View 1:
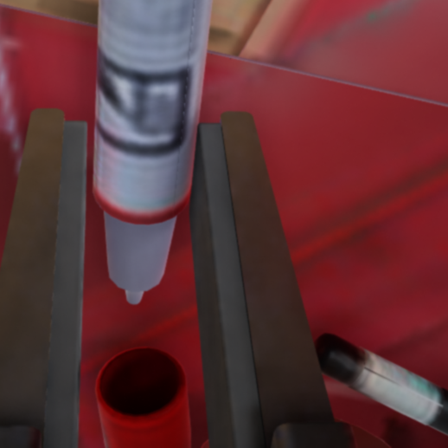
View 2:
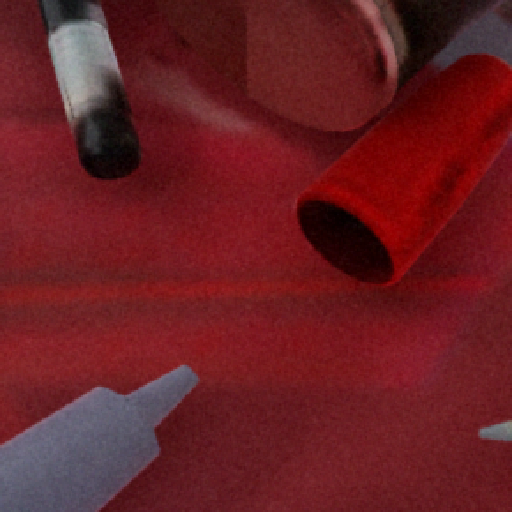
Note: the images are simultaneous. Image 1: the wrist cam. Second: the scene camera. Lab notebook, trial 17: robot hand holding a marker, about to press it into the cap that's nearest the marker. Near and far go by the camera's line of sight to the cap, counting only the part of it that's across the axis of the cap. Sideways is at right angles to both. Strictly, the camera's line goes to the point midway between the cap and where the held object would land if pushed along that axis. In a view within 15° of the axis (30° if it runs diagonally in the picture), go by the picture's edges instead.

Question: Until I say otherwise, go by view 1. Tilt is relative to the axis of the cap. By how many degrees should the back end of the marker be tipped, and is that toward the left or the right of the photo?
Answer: 8°, toward the left.
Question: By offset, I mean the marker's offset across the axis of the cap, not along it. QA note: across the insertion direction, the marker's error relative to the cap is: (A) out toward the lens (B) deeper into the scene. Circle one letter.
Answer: A
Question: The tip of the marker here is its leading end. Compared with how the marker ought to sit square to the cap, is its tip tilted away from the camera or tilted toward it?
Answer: Away from the camera
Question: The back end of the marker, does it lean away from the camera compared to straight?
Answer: No
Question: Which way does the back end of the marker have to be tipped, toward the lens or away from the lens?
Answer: Away from the lens
